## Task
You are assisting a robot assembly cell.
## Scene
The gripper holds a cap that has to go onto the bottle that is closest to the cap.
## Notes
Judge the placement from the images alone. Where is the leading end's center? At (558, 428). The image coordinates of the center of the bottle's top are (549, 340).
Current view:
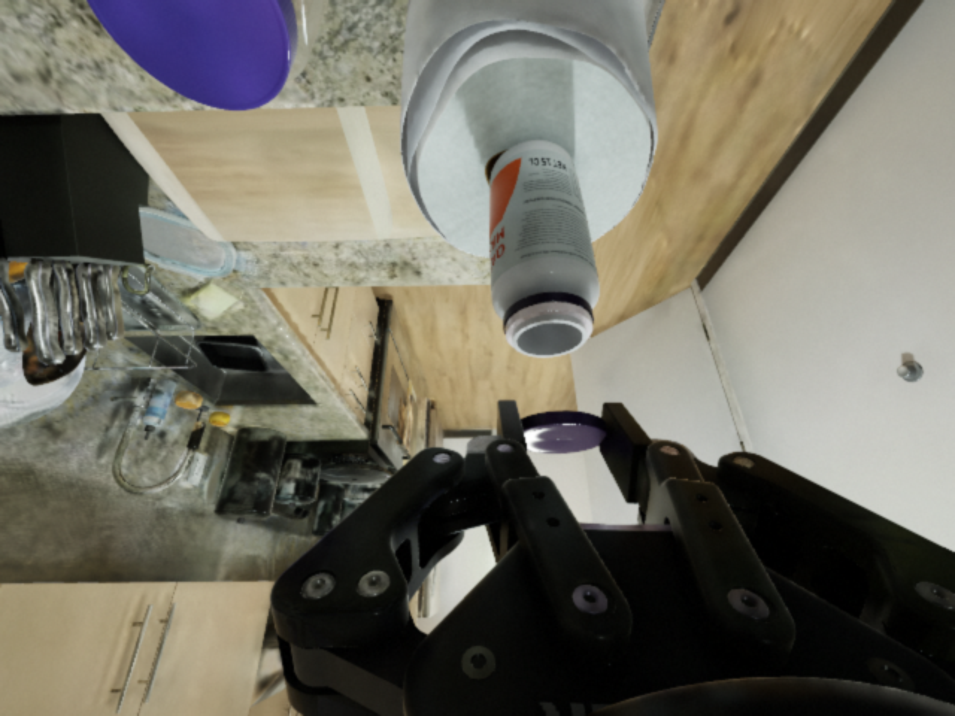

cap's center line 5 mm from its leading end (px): (559, 440)
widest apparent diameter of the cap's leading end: 95 px
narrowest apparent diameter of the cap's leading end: 33 px
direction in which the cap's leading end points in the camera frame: [0.02, -0.87, 0.50]
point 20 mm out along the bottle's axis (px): (553, 382)
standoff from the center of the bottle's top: 36.7 mm
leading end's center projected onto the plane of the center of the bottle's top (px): (550, 349)
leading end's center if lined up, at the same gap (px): (558, 421)
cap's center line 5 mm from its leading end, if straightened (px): (559, 440)
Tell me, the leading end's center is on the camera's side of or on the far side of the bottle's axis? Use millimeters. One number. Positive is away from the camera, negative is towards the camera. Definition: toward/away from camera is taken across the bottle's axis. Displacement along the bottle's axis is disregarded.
8.1
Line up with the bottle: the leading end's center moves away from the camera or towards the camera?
towards
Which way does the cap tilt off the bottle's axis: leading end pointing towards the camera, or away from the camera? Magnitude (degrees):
2° away
